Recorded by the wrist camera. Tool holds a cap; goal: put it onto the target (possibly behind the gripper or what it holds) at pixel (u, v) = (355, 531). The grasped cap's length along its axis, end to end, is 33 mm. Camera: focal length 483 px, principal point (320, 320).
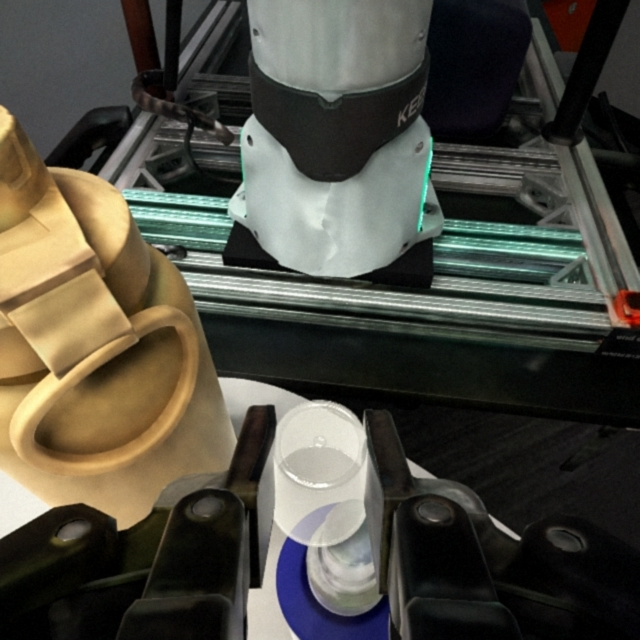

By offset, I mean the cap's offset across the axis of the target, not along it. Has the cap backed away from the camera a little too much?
Yes
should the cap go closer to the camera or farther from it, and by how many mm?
closer to the camera, 7 mm
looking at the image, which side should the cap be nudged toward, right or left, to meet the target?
right
